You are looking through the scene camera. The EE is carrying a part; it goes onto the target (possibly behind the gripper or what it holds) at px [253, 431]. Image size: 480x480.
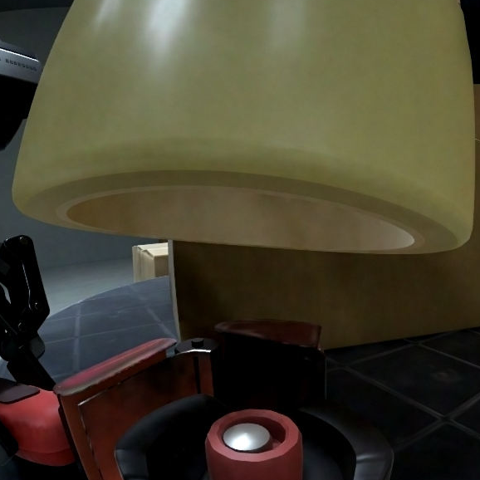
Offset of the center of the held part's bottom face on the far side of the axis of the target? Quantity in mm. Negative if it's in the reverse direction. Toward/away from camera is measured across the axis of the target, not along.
+11.7
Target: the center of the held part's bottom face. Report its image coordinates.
(239,230)
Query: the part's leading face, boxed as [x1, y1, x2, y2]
[10, 162, 470, 255]
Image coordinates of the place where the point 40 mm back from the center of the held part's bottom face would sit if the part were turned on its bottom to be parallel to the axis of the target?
(248,67)
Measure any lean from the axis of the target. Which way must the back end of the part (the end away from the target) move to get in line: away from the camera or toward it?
Toward it
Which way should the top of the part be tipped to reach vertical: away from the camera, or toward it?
toward
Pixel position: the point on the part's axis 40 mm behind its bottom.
(261,78)
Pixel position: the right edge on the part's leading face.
(432,254)
